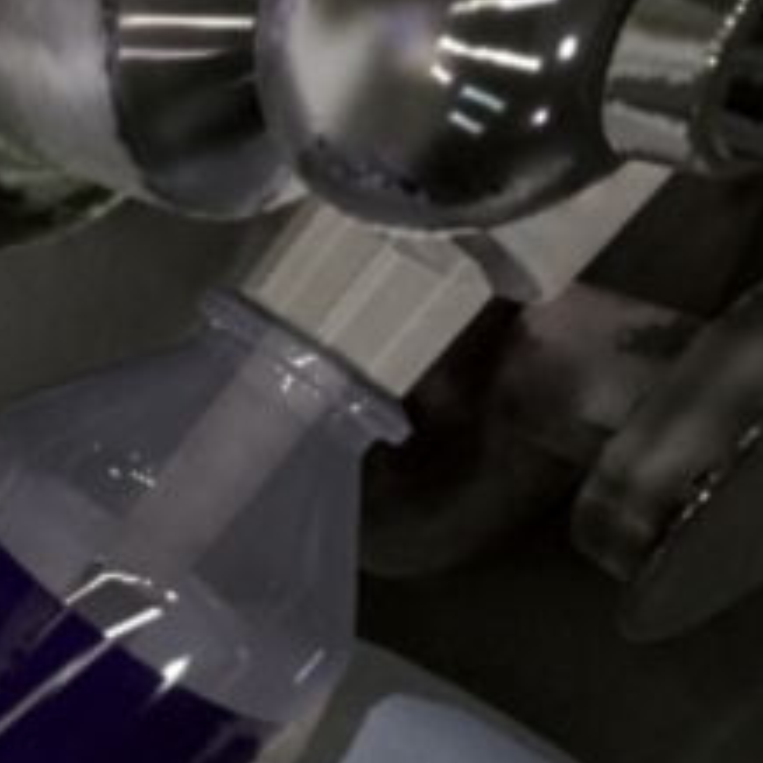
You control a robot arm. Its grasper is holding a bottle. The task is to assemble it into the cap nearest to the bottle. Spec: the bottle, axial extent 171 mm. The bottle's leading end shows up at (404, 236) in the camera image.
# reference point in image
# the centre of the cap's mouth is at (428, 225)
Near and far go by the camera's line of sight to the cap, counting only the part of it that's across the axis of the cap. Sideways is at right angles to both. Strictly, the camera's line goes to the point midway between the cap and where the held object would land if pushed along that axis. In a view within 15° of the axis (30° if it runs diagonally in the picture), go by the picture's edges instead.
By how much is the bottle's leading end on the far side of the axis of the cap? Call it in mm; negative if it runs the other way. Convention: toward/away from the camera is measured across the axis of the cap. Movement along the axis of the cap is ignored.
+2.0

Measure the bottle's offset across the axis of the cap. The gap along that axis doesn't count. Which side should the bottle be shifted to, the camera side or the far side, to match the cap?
The camera side, 2.0 mm.

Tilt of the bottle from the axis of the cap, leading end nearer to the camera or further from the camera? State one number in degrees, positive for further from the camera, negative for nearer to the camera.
+1

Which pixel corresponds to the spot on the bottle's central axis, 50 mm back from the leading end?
(69, 650)

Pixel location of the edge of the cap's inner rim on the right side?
(525, 292)

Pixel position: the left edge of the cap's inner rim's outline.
(333, 160)

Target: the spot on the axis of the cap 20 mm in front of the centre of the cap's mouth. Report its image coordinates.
(260, 426)

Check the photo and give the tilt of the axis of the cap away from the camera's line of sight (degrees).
80 degrees

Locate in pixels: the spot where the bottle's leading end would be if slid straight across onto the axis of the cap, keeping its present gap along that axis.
(416, 239)

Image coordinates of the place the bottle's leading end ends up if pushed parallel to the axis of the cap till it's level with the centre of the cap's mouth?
(415, 222)
